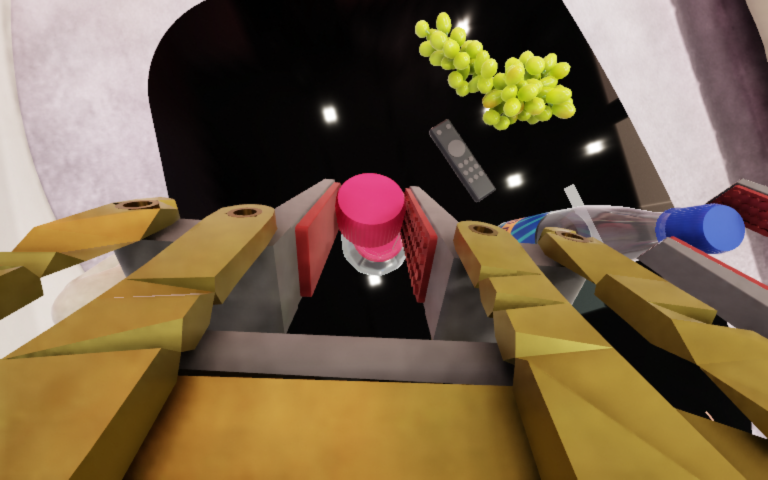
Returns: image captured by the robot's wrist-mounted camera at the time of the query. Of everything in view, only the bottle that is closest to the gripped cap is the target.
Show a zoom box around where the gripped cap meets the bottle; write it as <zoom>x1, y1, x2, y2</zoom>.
<zoom>310, 170, 440, 300</zoom>
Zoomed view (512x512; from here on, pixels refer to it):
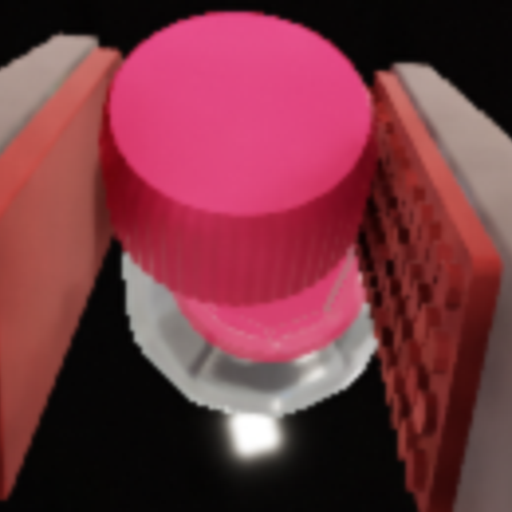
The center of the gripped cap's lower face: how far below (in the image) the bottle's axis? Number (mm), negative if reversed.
-5.2
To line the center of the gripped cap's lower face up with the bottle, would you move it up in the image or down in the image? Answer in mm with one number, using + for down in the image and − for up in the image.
5.2
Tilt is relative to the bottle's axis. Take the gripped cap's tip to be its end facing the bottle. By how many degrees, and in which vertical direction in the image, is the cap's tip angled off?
27° down
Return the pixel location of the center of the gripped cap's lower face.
[236, 194]
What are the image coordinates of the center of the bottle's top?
[275, 248]
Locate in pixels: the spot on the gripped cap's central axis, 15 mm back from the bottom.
[240, 112]
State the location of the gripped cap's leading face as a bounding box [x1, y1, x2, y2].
[108, 97, 362, 306]
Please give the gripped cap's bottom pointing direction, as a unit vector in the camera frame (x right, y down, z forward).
[-0.08, 0.50, 0.86]
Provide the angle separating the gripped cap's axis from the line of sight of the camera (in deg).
35°
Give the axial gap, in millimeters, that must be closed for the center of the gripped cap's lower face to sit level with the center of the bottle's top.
Can't tell exactly from nearly end-on: roughly 8 to 21 mm. A look from the side would settle it.
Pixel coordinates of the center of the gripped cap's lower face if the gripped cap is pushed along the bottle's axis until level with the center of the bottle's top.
[237, 209]
